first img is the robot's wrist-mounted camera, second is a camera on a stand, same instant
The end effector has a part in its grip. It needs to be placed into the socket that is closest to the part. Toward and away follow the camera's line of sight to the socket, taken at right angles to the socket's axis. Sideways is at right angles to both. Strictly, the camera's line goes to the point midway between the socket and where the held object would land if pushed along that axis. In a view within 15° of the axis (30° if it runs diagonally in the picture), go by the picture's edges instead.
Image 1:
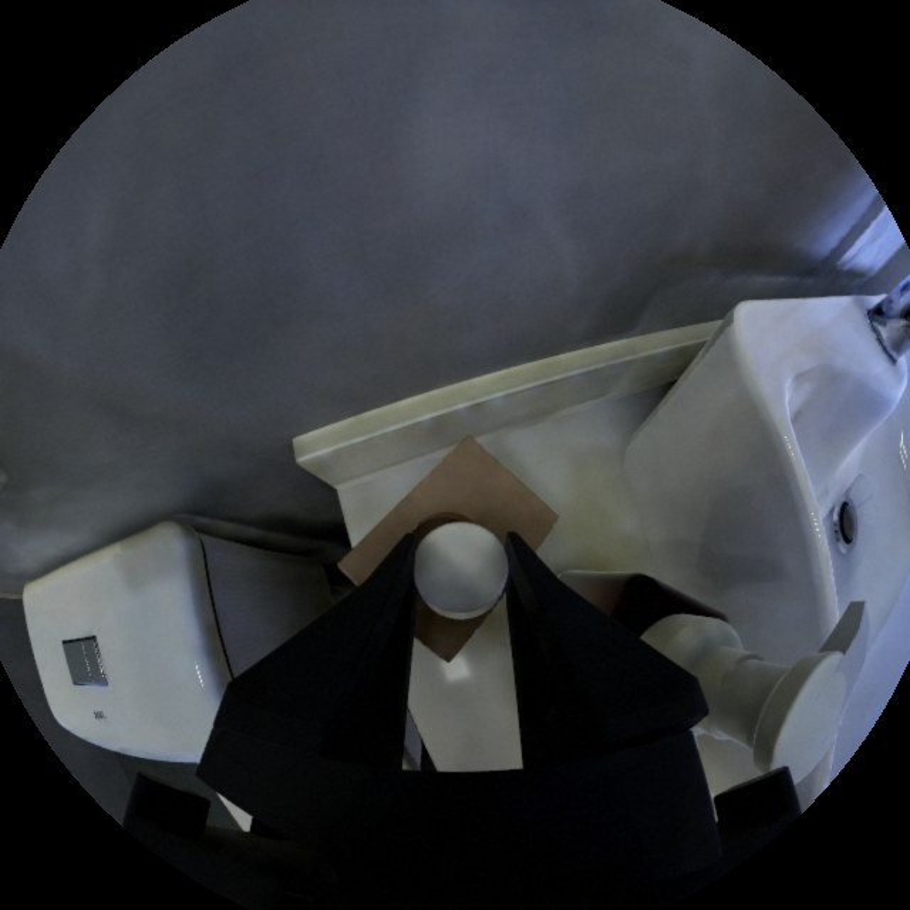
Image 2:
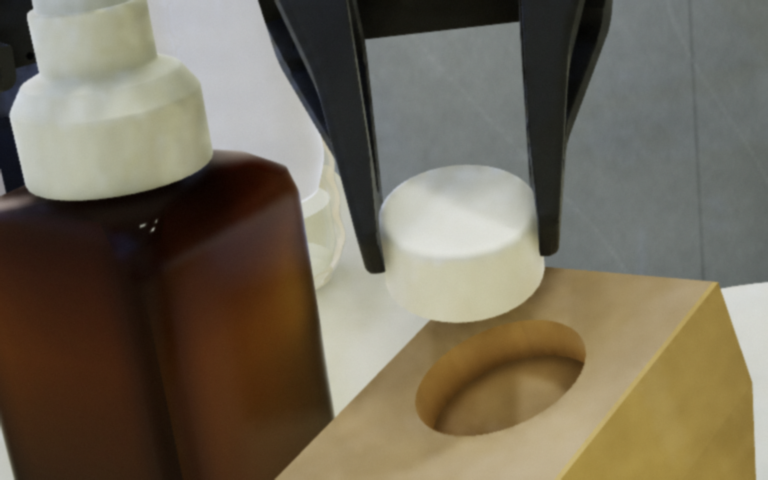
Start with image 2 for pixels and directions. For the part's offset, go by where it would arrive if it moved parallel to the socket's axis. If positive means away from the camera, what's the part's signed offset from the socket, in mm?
+11 mm
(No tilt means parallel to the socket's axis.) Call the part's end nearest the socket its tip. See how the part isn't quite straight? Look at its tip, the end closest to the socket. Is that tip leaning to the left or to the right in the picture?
Left
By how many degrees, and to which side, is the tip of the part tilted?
14° to the left
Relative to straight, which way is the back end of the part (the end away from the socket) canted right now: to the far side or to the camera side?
Camera side
